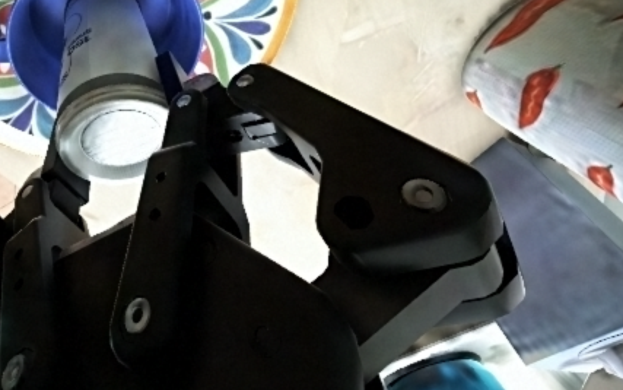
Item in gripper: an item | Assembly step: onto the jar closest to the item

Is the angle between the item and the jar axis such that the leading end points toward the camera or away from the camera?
toward

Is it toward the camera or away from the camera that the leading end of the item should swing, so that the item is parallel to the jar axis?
away

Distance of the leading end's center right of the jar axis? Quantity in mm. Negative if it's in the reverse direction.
1

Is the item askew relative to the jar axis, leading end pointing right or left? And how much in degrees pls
1° right

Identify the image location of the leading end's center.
(121, 134)

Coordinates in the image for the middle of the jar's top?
(118, 124)

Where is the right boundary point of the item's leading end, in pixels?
(186, 124)

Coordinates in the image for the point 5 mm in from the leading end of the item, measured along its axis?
(122, 144)

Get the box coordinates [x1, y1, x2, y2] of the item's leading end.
[55, 84, 185, 174]

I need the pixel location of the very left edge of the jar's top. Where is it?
(56, 134)

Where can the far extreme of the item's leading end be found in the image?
(127, 174)

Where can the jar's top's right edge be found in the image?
(179, 115)

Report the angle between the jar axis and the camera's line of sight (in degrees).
42

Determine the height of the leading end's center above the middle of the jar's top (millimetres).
6

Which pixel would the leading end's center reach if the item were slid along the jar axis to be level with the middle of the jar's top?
(120, 124)
